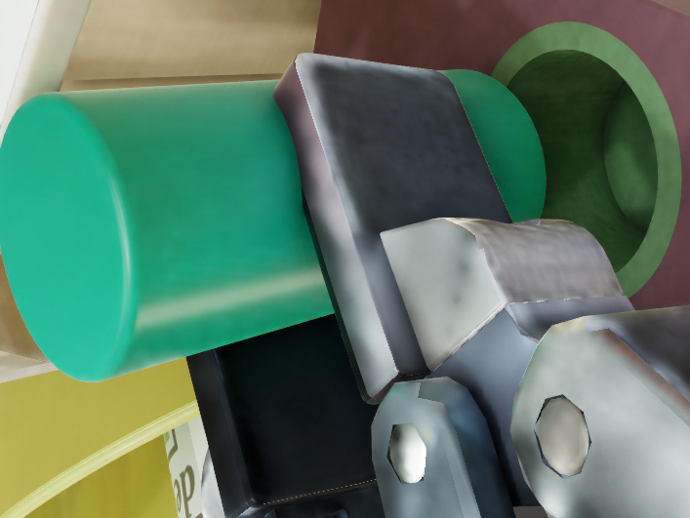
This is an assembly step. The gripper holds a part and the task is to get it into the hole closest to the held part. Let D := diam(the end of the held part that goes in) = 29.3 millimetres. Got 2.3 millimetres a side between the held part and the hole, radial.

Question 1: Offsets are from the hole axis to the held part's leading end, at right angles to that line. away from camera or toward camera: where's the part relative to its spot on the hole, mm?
away from camera, 9 mm
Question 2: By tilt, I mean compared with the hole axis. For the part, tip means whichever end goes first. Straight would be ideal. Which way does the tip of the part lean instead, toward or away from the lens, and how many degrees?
Away from the lens, 6°
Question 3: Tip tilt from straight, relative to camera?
6° away from the camera.
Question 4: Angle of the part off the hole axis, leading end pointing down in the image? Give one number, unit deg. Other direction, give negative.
-3
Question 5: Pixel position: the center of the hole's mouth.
(565, 167)
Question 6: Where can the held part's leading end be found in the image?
(471, 168)
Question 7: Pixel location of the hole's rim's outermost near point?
(657, 155)
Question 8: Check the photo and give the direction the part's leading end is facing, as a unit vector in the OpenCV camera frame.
[0.66, -0.12, 0.74]
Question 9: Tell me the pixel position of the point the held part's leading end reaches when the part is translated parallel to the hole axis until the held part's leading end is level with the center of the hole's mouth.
(520, 162)
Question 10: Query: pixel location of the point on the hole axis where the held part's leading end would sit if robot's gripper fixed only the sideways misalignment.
(517, 174)
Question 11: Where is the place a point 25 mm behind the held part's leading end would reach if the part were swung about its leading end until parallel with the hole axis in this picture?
(323, 187)
